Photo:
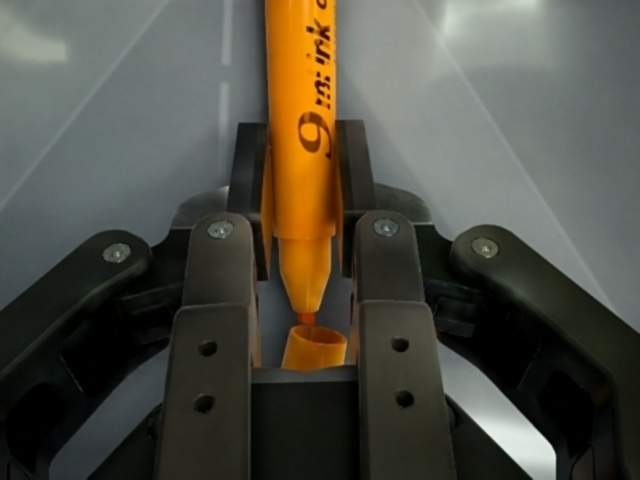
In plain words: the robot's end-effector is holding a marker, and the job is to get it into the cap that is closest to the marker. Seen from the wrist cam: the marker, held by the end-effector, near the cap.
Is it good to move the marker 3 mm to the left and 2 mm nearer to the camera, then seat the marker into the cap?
Not yet. That move goes the wrong way. Tilt the marker's back end 11° to the right, pivoting on its leading end. Move the marker 3 mm to the right and 2 mm nearer to the camera. Then push it straight in.
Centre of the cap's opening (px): (318,334)
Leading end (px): (307,326)
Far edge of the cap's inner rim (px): (319,327)
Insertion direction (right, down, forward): [-0.18, 0.97, 0.13]
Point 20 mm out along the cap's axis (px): (331,264)
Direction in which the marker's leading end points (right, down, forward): [0.01, 0.99, 0.15]
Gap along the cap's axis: 1 mm
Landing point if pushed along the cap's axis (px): (307,330)
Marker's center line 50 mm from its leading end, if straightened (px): (341,148)
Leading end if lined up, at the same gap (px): (319,331)
